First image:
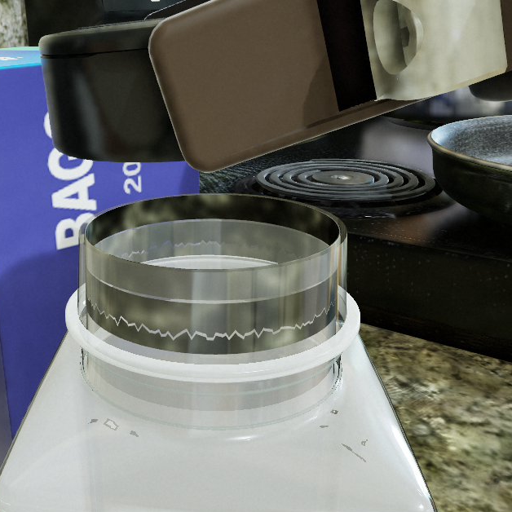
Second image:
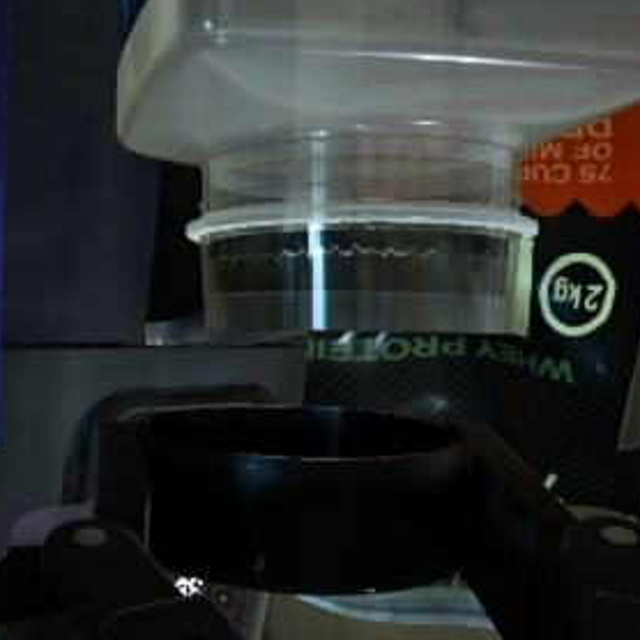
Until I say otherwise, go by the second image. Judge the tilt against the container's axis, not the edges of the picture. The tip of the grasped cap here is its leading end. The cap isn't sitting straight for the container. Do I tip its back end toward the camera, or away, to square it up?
Toward
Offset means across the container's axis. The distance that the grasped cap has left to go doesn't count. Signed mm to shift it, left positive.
-9.1 mm
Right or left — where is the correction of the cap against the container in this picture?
Right
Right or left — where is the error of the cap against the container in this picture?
Left
